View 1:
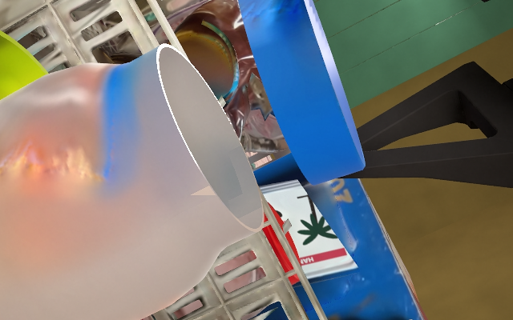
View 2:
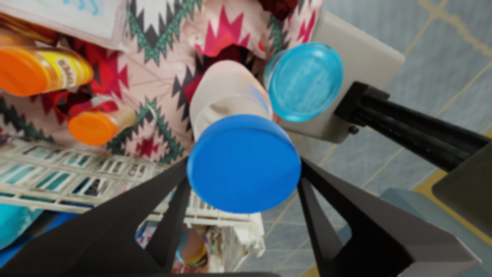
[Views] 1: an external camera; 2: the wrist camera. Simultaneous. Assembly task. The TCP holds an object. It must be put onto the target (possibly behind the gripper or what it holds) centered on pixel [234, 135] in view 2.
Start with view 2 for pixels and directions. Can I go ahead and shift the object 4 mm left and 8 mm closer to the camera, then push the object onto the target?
No. Tilt the object's tail end 6 degrees right and 6 degrees farther from the camera, pivoting on its leading end. Then make that move, and push it straight on.
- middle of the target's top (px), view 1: (214, 137)
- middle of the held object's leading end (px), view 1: (279, 77)
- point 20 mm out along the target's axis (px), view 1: (265, 110)
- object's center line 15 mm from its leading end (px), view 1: (320, 62)
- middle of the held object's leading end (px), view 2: (244, 161)
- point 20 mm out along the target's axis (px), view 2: (236, 147)
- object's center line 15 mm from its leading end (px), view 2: (244, 174)
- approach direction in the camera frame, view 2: [-0.13, -0.54, 0.83]
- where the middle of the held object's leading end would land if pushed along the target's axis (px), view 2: (240, 141)
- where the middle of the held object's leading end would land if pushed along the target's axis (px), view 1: (206, 115)

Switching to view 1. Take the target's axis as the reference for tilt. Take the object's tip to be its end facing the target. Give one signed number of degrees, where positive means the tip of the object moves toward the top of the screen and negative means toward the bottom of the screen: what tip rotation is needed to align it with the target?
-8

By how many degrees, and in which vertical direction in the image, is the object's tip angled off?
8° up
